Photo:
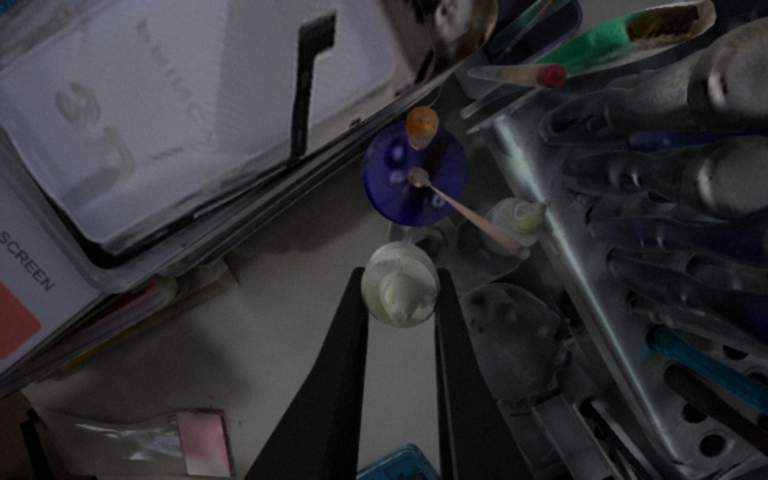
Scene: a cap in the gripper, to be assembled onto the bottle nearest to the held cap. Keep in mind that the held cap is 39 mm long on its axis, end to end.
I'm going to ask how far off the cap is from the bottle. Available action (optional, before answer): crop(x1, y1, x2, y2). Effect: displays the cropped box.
crop(290, 180, 510, 400)
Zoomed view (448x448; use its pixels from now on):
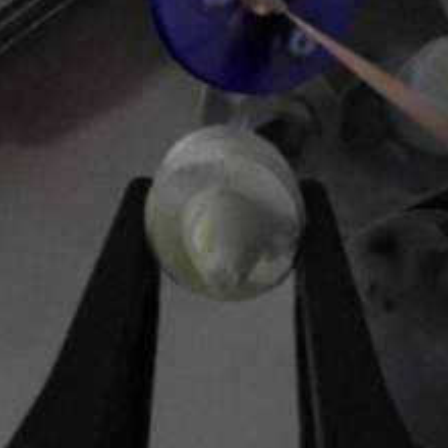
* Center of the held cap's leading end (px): (225, 193)
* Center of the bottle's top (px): (281, 152)
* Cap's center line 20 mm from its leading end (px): (221, 226)
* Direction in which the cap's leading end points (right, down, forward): [0.07, -0.13, 0.99]

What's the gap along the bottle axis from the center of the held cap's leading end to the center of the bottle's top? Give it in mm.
Unclear from nearly end-on: roughly 29 to 45 mm. A look from the side would settle it.
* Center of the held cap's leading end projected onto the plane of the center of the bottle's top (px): (227, 141)

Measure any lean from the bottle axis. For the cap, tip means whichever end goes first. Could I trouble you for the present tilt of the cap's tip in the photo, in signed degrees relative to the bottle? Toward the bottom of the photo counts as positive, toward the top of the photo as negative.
+4°

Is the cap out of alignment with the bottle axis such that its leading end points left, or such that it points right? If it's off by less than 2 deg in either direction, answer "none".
none

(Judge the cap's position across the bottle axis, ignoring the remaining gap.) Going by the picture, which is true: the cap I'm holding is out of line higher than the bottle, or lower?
higher
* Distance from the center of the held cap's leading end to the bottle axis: 11.6 mm
